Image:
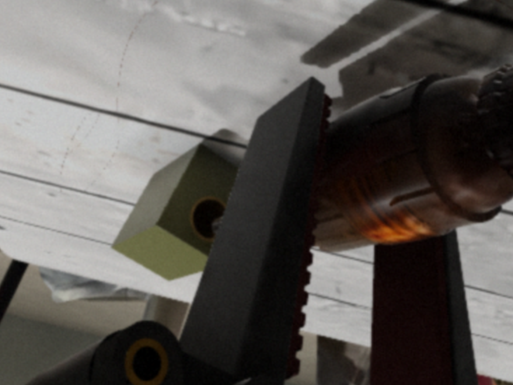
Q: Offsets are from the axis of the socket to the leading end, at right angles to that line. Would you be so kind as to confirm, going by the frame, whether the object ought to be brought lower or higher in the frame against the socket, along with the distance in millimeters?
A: Higher, 3.6 mm
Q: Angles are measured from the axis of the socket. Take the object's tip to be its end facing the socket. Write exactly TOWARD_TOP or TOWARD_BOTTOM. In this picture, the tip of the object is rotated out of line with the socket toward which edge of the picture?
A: TOWARD_TOP
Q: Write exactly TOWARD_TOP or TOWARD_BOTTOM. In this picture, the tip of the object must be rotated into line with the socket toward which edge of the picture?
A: TOWARD_BOTTOM
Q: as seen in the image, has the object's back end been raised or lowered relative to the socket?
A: it's been lowered.
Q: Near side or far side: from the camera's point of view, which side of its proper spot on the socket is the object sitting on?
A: Near side
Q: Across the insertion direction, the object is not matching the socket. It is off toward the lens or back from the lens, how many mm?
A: Toward the lens, 1.2 mm.
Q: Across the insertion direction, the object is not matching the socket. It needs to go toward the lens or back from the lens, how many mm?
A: Back from the lens, 1.2 mm.
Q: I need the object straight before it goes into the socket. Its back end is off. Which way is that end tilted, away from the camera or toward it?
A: Away from the camera.
